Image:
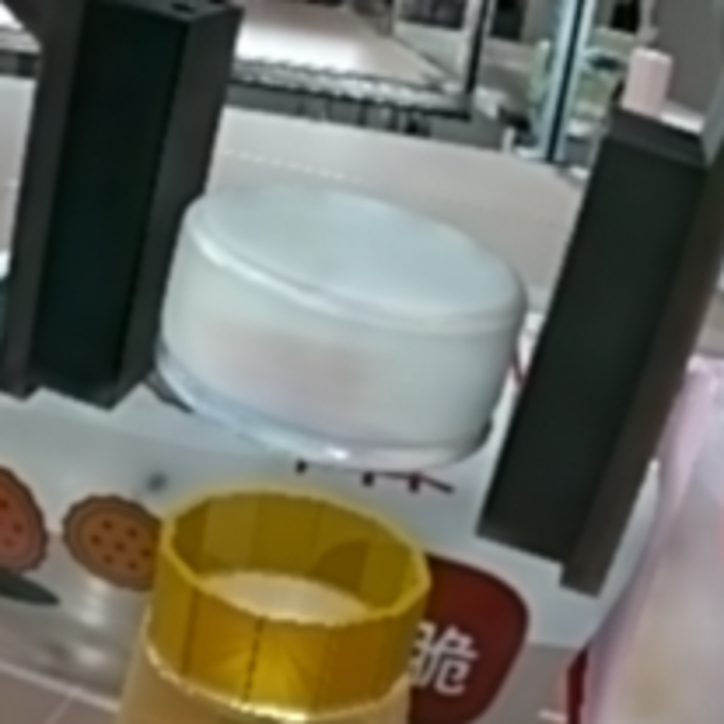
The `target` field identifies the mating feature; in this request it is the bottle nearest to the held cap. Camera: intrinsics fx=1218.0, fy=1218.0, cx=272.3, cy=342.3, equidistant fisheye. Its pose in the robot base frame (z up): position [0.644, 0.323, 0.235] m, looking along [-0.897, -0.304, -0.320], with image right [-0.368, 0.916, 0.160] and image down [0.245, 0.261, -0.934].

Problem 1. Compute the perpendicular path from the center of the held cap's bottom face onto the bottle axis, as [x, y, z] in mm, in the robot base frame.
[-0.5, 0.1, 0.0]
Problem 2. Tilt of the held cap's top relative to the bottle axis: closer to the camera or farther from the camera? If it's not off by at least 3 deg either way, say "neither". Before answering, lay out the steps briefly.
Lower end at [325, 382]
10 mm back along its center line: [346, 302]
If it were straight, that would be at [341, 298]
The difference has a component of 1.9 px closer to the camera
At about 2.54 px/mm, that's 1.9 / 2.54 = 0.7 mm
Its top leans asin(0.7 / 10) = 4° that way, so its lower end points farther from the camera
Answer: closer
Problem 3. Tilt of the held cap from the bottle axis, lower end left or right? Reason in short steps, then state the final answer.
Lower end at [325, 382]
10 mm back along its center line: [346, 302]
If it were straight, that would be at [341, 298]
The difference has a component of 5.8 px right
At about 9.13 px/mm, that's 5.8 / 9.13 = 0.6 mm
Its top leans asin(0.6 / 10) = 3° that way, so its lower end points left
Answer: left
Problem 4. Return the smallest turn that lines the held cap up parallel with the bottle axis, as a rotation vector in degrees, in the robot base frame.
[5, -3, 0]
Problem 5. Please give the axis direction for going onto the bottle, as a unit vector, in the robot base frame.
[0.00, 0.00, -1.00]
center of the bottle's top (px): [295, 549]
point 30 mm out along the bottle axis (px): [340, 312]
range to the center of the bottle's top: 14.6 cm
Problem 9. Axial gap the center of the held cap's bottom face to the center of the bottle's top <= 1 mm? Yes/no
no
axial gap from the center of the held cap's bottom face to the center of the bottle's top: 21.8 mm
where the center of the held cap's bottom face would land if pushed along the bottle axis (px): [293, 551]
